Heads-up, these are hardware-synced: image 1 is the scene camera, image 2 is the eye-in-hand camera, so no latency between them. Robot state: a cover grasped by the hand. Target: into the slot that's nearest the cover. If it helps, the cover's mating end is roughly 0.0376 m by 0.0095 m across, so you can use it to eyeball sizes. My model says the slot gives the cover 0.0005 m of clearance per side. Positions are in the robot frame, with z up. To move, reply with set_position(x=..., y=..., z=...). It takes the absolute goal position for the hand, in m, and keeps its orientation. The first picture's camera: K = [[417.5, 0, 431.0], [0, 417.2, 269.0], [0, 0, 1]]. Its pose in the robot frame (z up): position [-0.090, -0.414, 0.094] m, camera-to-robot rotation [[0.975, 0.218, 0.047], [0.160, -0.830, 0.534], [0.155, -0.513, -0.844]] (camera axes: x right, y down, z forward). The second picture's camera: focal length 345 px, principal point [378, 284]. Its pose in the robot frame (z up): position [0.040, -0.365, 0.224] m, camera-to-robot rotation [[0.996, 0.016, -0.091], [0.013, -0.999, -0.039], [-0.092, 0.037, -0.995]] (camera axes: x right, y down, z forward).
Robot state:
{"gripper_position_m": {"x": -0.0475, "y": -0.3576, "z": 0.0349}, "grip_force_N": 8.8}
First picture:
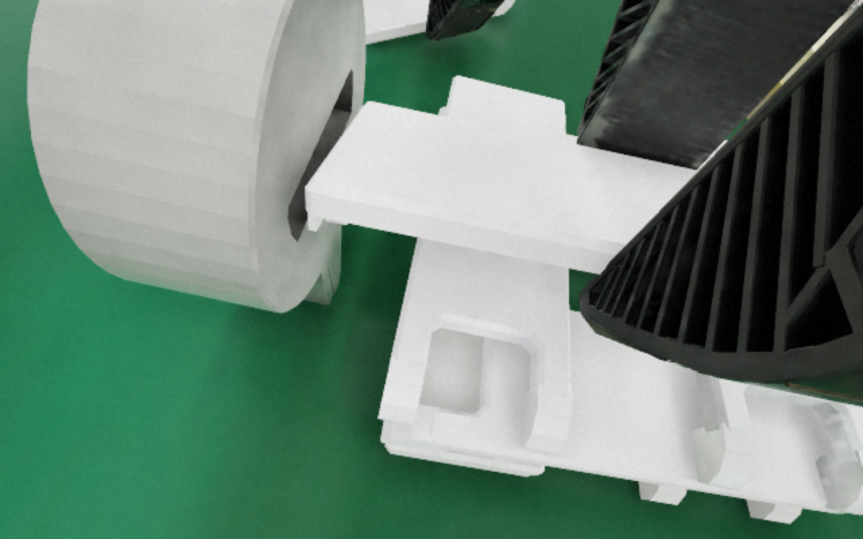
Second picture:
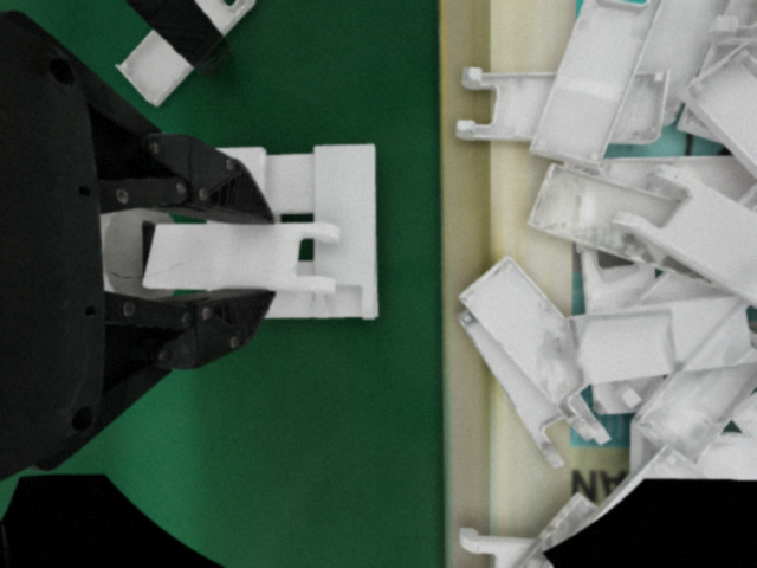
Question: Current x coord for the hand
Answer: -0.0475 m
